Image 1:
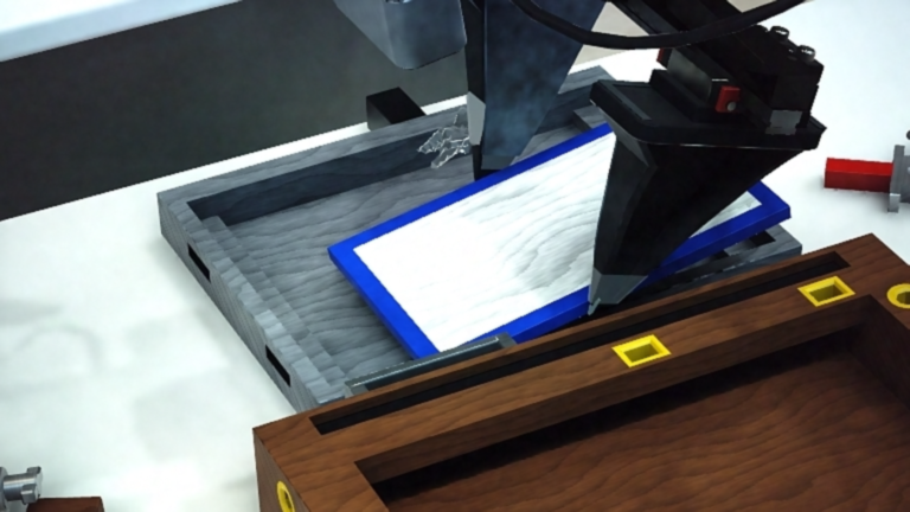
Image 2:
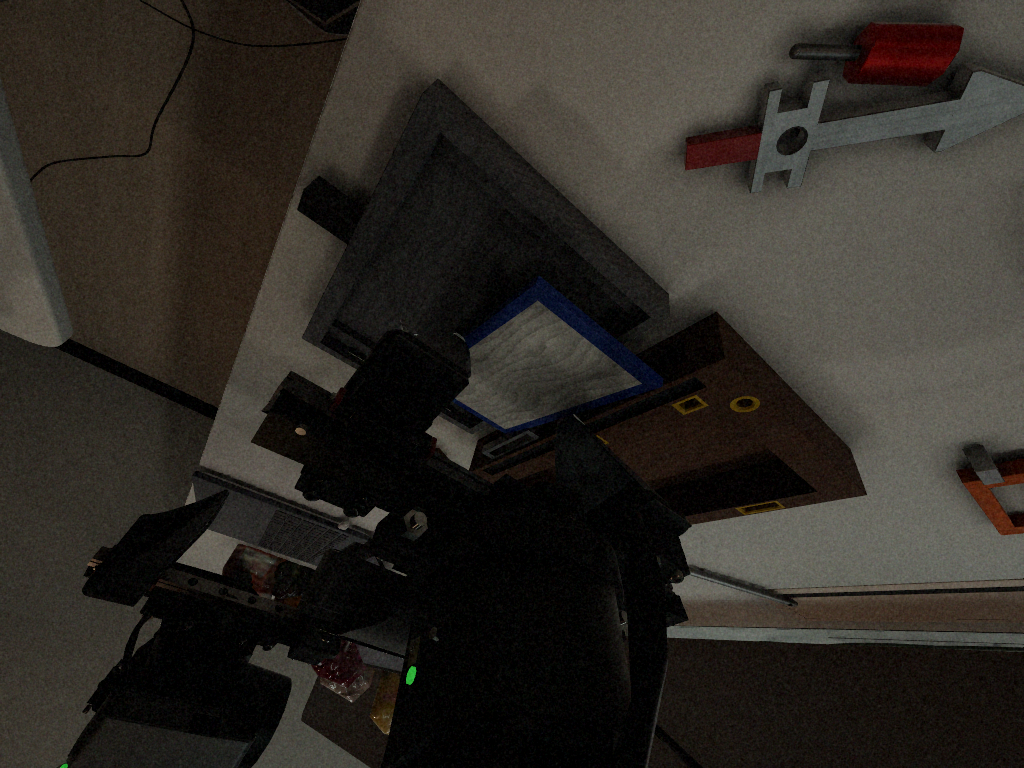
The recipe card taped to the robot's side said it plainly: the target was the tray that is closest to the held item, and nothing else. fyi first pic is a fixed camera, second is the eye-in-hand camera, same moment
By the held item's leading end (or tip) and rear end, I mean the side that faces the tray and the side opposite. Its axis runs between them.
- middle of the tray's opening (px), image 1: (476, 221)
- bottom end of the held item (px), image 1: (557, 239)
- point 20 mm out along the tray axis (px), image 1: (474, 166)
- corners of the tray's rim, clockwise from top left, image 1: (184, 202), (599, 81), (778, 240), (329, 387)
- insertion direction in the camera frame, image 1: [0.03, 0.82, 0.57]
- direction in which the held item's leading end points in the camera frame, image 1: [0.17, 0.77, 0.61]
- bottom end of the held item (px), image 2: (520, 373)
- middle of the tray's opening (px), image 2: (460, 331)
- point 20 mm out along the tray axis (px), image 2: (448, 360)
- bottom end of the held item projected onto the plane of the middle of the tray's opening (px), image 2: (523, 359)
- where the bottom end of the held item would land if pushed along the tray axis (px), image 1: (557, 268)
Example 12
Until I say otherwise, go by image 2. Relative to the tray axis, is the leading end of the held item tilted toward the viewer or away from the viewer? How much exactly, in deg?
8 degrees toward
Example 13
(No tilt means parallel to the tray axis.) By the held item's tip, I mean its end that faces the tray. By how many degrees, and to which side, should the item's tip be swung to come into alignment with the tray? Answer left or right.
4 degrees, left
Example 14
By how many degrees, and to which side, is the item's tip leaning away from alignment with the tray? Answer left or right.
4 degrees, right
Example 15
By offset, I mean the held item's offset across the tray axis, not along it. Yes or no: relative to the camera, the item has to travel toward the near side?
Yes
